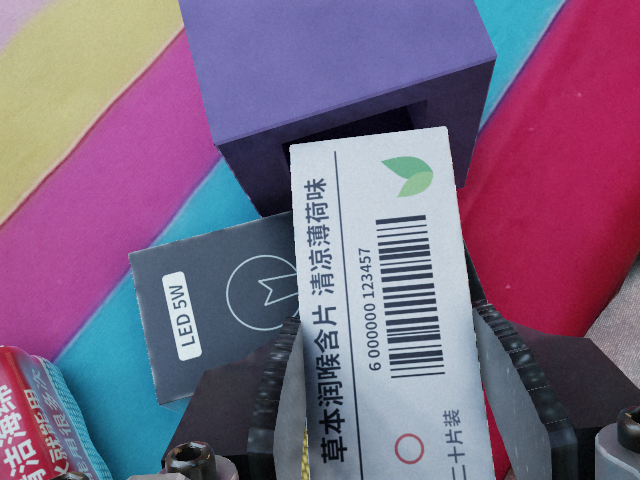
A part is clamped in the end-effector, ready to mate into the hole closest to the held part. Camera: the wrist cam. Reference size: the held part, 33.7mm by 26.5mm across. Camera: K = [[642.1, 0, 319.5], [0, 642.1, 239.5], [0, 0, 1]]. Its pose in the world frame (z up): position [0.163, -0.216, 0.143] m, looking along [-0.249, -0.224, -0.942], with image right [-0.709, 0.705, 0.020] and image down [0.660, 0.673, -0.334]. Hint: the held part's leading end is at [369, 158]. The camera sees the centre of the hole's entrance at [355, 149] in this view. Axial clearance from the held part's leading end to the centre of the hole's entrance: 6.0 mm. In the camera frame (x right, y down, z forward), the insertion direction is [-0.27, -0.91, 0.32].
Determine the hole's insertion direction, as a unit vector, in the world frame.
[-0.49, -0.87, 0.00]

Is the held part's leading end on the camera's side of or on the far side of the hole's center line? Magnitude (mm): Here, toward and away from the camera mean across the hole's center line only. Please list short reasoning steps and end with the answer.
Leading end at [369, 158], hole at [355, 149]
Gap along the axis ≈ 6.0 mm
Pushed straight in, it lands at [362, 135]
Its miss has a component of 10.7 px towards the camera
Scale that way ≈ 1.85 px/mm
Offset = 10.7 / 1.85 = 5.8 mm
Answer: camera's side, 5.8 mm

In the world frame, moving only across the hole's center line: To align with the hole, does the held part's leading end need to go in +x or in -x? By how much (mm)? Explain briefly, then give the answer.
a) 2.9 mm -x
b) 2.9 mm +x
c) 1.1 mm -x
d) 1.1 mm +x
Move right ≈ -2.6 mm, along [-0.85, 0.48, 0.22]
Move away from the camera ≈ 5.8 mm, along [-0.19, 0.11, -0.98]
x: -2.6 × -0.85 + 5.8 × -0.19 = 1.1 mm
Answer: d

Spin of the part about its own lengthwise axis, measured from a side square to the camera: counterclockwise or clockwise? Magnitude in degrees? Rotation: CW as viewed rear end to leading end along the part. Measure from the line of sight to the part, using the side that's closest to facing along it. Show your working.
Across its leading end, its midline runs from [298, 166] to [443, 149]
Square to the camera, that would run from [298, 166] to [443, 150]
So it's rolled about 1° counterclockwise
Answer: counterclockwise, 1°

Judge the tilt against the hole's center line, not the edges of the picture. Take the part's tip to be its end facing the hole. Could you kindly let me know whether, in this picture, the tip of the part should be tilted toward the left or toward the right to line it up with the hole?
The tip should be tilted toward the left.

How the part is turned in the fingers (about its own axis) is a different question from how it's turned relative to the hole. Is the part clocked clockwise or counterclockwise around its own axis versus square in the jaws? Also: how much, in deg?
counterclockwise, 2°

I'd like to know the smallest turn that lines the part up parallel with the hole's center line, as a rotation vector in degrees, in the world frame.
[2, -1, 11]

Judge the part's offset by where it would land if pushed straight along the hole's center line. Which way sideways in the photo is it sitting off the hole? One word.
right

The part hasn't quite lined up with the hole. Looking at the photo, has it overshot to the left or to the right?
It has overshot to the right.

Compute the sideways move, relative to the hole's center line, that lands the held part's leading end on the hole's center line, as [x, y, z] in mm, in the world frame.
[1.1, -0.6, -6.3]

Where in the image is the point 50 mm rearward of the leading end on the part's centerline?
[392, 380]

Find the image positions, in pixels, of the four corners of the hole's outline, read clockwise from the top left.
[274, 145], [428, 98], [423, 152], [294, 192]

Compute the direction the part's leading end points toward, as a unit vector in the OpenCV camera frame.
[-0.07, -0.95, 0.29]
